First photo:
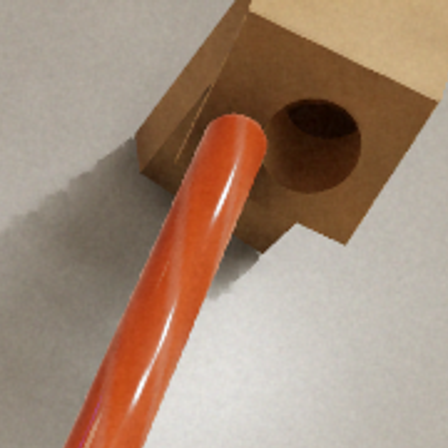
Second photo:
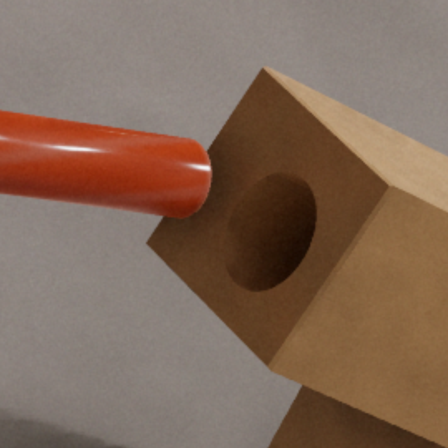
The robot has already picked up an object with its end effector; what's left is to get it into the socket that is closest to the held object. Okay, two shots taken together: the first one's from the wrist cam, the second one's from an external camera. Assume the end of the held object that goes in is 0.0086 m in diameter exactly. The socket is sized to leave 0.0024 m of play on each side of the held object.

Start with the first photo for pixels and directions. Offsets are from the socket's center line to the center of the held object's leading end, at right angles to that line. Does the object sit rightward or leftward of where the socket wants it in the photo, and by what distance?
Leftward, 9.6 mm
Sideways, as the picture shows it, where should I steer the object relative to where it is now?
Further right
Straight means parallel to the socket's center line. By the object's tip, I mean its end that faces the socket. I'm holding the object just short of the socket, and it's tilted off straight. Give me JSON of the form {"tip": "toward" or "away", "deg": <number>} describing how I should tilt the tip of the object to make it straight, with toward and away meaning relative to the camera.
{"tip": "away", "deg": 13}
